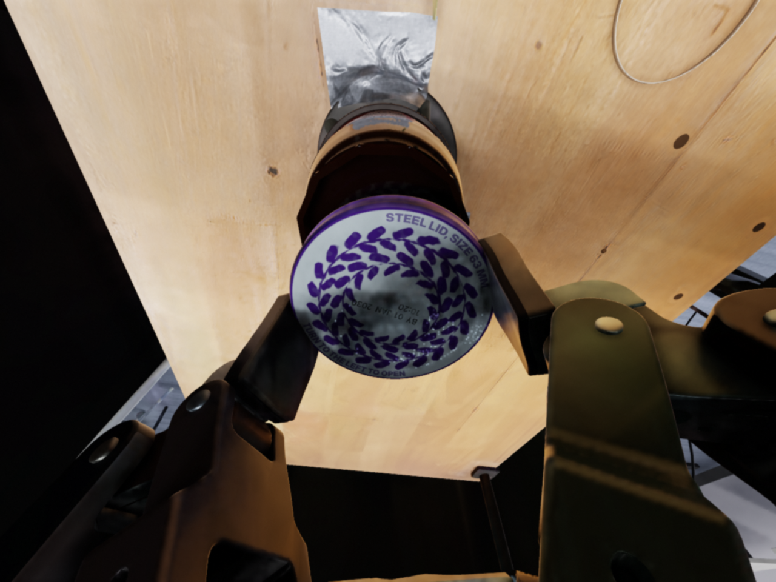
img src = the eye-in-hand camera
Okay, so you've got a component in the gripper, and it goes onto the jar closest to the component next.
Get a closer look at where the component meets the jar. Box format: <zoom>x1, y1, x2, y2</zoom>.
<zoom>240, 100, 580, 440</zoom>
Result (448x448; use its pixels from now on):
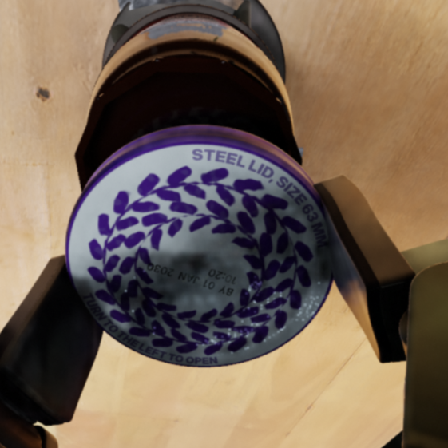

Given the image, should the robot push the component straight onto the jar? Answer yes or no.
No. Tilt the component's back end 3° right and 6° away from the camera, pivoting on its leading end. Shift the component 3.2 mm left and 14.5 mm towards the camera. Then push it straight on.

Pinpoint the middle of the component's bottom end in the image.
[199, 256]

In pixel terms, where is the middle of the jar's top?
[188, 185]

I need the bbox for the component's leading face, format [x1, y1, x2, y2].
[73, 125, 330, 346]

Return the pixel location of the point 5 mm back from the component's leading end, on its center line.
[199, 267]

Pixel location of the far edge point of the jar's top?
[188, 271]

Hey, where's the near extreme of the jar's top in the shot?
[188, 57]

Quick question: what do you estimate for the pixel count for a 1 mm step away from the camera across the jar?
3.4

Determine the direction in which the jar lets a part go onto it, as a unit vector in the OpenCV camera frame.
[0.00, -0.59, 0.81]

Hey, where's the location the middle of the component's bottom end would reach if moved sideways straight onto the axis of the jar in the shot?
[187, 208]

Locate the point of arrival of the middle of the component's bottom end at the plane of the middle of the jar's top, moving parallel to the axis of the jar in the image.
[199, 231]
